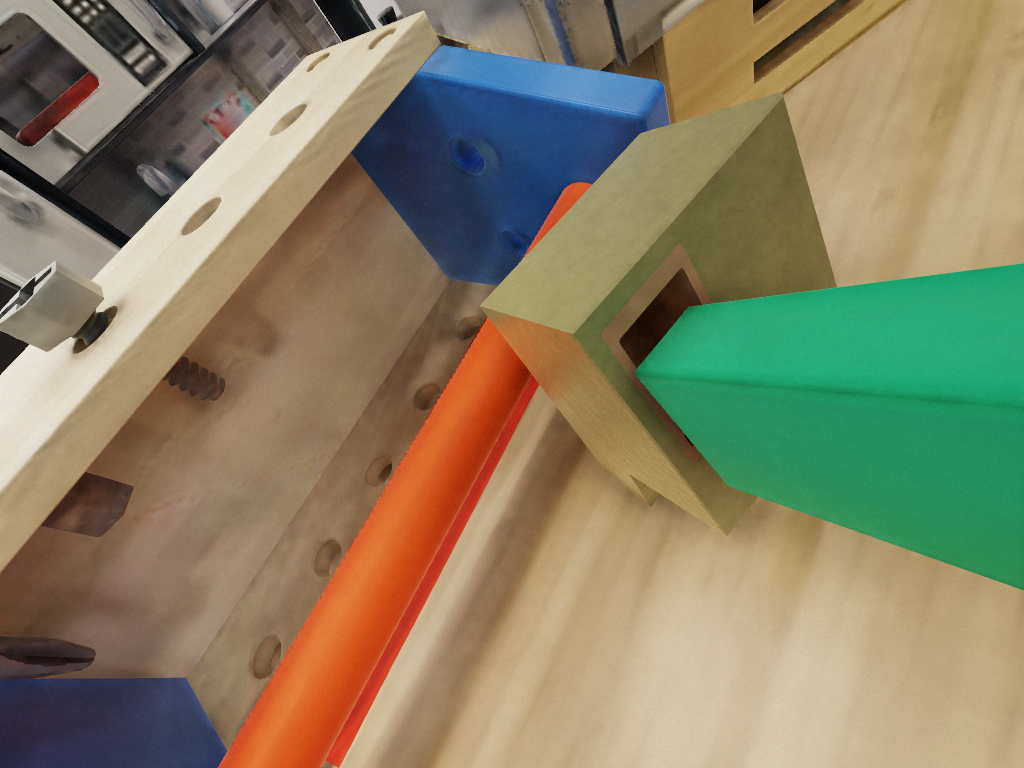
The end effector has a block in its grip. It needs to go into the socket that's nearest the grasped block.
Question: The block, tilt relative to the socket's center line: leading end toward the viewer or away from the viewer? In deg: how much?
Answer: 10 degrees away
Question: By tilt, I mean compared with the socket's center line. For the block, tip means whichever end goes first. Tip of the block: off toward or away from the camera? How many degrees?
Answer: Away, 10°
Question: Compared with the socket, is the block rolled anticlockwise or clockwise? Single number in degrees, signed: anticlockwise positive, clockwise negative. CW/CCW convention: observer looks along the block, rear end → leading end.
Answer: -2
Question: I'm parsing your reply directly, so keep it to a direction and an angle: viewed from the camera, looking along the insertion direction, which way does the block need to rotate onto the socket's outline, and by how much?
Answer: counterclockwise 2°
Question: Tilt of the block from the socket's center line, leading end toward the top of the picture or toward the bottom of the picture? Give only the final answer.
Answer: Down
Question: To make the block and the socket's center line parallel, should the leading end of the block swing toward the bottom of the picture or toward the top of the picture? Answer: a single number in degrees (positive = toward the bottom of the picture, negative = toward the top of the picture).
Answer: -9
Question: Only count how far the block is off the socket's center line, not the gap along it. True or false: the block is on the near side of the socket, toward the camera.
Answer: False
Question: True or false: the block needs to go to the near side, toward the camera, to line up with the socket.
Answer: True
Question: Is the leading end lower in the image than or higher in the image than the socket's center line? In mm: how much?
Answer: 4.4 mm lower
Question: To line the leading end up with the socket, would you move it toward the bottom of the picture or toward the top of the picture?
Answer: Up
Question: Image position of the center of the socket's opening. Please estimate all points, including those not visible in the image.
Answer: [687, 365]
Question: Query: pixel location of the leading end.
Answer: [708, 399]
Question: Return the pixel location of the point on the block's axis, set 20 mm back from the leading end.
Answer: [833, 417]
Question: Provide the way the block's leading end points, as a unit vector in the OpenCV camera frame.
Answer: [-0.35, -0.07, 0.93]
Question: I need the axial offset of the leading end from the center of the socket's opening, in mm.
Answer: 4.2
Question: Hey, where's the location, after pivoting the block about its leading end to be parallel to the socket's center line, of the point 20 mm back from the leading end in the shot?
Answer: [840, 447]
